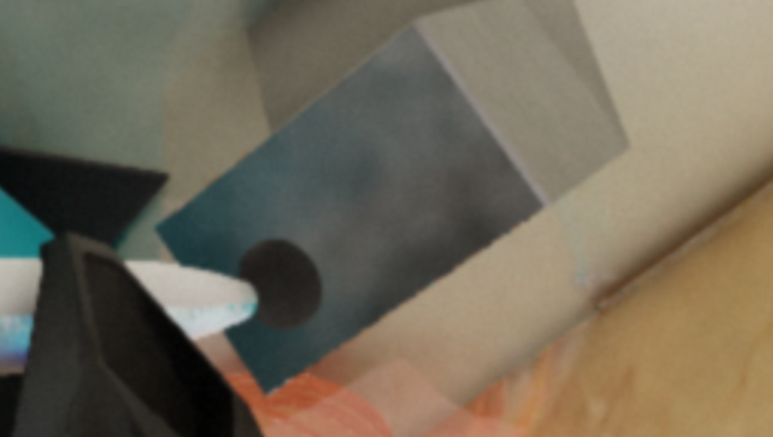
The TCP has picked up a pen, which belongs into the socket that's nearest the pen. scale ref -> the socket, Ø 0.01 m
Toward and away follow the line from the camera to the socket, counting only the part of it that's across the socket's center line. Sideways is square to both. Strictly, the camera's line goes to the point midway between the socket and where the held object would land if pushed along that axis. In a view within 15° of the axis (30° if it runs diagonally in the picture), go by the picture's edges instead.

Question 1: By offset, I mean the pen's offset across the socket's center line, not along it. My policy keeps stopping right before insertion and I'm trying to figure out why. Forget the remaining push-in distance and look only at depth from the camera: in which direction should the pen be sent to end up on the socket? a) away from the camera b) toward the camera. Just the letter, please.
b
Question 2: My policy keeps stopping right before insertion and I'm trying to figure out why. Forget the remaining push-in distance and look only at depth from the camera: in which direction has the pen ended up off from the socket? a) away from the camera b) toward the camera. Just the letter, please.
a
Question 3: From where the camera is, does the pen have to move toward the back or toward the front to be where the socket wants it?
front
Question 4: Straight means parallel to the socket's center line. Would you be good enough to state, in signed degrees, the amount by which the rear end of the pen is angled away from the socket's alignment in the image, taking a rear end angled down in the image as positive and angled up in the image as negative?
-13.4°
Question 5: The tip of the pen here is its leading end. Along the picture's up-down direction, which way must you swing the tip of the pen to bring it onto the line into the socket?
Upward
